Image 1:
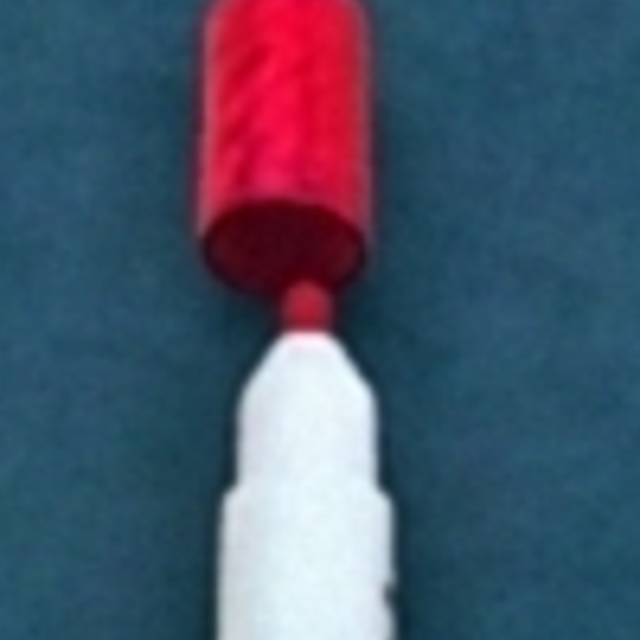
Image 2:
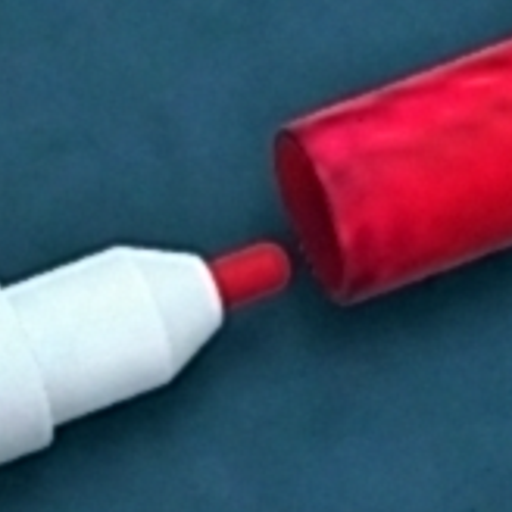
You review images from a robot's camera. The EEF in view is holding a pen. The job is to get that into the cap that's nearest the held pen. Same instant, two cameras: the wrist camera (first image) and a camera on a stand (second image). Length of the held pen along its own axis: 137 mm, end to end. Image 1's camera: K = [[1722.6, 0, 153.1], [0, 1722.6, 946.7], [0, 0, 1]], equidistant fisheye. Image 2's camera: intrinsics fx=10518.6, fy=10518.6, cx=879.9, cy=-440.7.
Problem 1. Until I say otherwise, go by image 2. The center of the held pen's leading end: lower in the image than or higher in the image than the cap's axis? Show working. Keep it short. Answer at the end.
Leading end at (286,260), cap at (310,217)
Gap along the axis ≈ 3.1 mm
Pushed straight in, it lands at (321,247)
Its miss has a component of 31.8 px toward the bottom of the picture
Scale that way ≈ 12.16 px/mm
Offset = 31.8 / 12.16 = 2.6 mm
Answer: lower
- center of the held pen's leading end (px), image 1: (307,289)
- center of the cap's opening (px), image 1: (284,252)
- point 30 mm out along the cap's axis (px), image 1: (279,531)
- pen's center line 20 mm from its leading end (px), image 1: (307,471)
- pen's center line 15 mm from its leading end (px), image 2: (119,323)
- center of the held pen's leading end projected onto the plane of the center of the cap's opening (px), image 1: (307,263)
